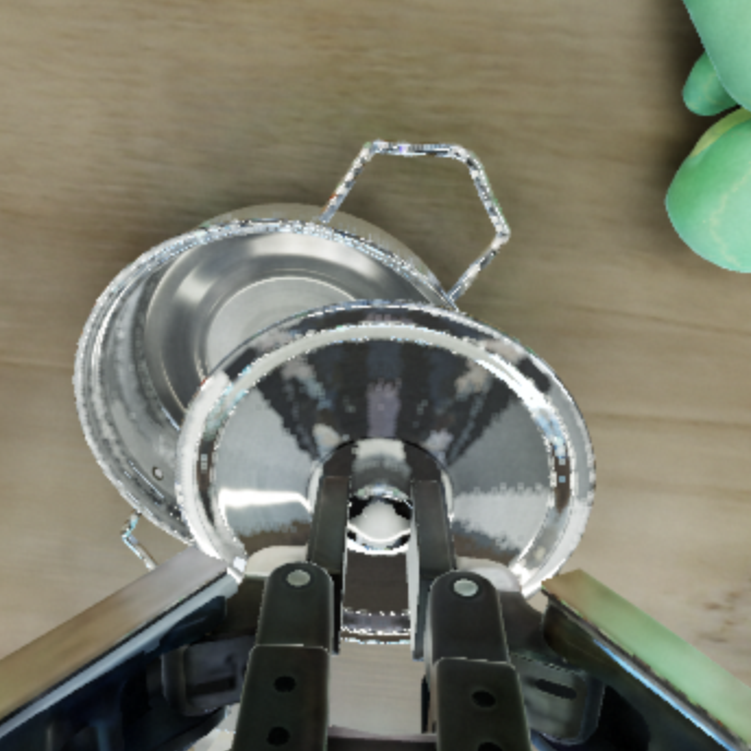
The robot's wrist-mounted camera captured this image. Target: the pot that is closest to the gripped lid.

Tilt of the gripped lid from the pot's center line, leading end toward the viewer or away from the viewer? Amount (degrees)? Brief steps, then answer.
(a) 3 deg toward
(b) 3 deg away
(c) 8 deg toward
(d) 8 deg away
If it were straight, the gripped lid would be seen about 40° from end-on
It's seen about 37° from end-on
Its back end leans 40 - 37 = 3° toward the viewer, so its leading end points away from the viewer
Final answer: b
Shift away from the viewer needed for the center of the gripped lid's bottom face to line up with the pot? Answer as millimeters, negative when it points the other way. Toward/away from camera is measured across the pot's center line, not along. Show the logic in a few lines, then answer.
Leading end at (380, 489), pot at (281, 420)
Gap along the axis ≈ 5.4 mm
Pushed straight on, it lands at (380, 475)
Its miss has a component of 40.3 px away from the viewer
Scale that way ≈ 3.31 px/mm
Offset = 40.3 / 3.31 = 12.2 mm
Final answer: -12.2
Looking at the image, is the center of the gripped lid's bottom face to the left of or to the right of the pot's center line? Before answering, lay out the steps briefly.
Leading end at (380, 489), pot at (281, 420)
Gap along the axis ≈ 5.4 mm
Pushed straight on, it lands at (380, 475)
Its miss has a component of 106.1 px to the right
Scale that way ≈ 4.14 px/mm
Offset = 106.1 / 4.14 = 25.6 mm
Final answer: right
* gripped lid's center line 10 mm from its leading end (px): (379, 516)
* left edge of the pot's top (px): (73, 392)
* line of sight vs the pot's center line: 36 deg
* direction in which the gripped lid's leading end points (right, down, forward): [0.07, -0.48, 0.87]
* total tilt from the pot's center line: 3 deg
